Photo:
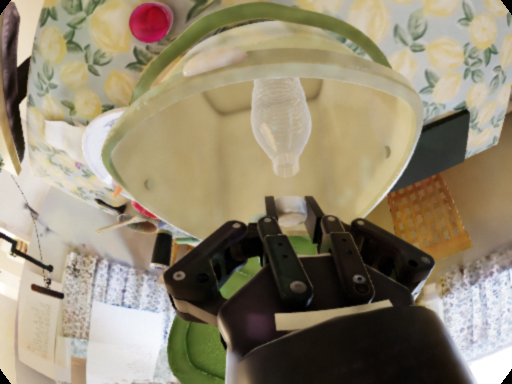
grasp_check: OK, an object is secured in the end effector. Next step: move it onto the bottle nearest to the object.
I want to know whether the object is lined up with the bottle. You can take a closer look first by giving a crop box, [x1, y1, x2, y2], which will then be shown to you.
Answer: [240, 130, 340, 230]
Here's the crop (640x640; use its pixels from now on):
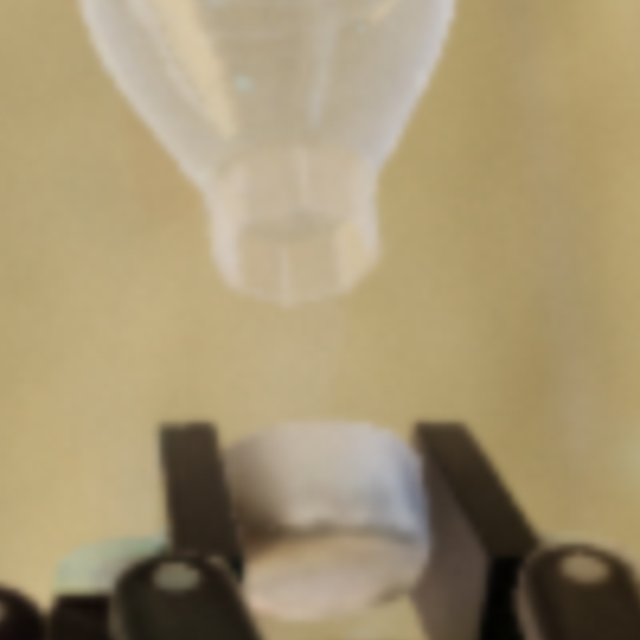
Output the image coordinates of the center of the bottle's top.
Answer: (296, 255)
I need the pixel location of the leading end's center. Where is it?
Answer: (311, 475)
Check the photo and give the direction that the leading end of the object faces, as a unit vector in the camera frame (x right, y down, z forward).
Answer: [0.00, -0.84, 0.54]
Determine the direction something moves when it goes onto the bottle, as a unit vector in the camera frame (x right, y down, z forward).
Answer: [0.01, -0.85, 0.52]
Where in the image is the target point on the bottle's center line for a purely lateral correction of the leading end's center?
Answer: (312, 460)
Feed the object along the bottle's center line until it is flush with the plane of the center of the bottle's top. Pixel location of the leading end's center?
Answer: (295, 272)
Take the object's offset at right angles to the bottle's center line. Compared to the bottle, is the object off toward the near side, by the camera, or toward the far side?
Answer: Toward the far side, 3.7 mm.
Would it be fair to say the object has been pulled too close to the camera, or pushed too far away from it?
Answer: pushed
